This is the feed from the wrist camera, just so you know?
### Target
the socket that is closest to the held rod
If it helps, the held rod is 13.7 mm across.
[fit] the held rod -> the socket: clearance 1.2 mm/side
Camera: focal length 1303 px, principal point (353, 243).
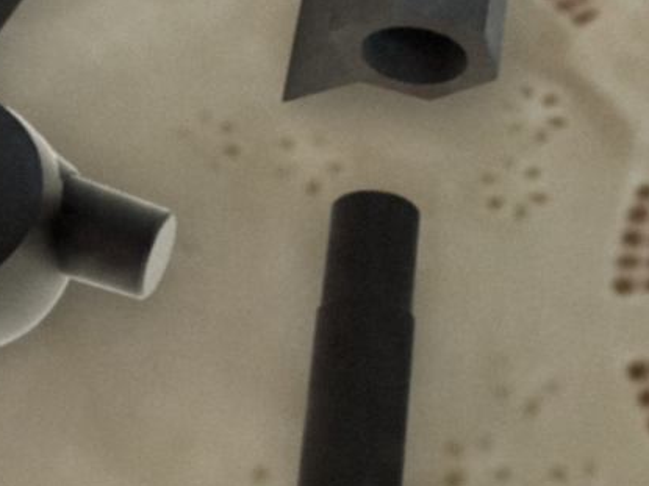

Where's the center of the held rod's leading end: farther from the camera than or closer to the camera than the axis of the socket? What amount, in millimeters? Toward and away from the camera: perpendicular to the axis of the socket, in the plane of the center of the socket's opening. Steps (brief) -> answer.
Leading end at (375, 208), socket at (413, 56)
Gap along the axis ≈ 24.2 mm
Pushed straight in, it lands at (398, 62)
Its miss has a component of 8.0 px farther from the camera
Scale that way ≈ 3.45 px/mm
Offset = 8.0 / 3.45 = 2.3 mm
=> Farther, 2.3 mm
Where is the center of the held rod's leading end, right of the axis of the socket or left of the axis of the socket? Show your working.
Leading end at (375, 208), socket at (413, 56)
Gap along the axis ≈ 24.2 mm
Pushed straight in, it lands at (398, 62)
Its miss has a component of 14.3 px left
Scale that way ≈ 6.71 px/mm
Offset = 14.3 / 6.71 = 2.1 mm
=> Left
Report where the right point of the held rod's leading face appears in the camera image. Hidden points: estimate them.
(420, 212)
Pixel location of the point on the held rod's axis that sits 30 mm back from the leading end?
(356, 411)
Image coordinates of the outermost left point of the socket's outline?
(360, 48)
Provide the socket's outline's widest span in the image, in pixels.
108 px
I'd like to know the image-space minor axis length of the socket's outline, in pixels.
56 px
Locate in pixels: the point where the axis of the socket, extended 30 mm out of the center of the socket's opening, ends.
(386, 241)
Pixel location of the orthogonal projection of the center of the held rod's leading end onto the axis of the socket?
(391, 204)
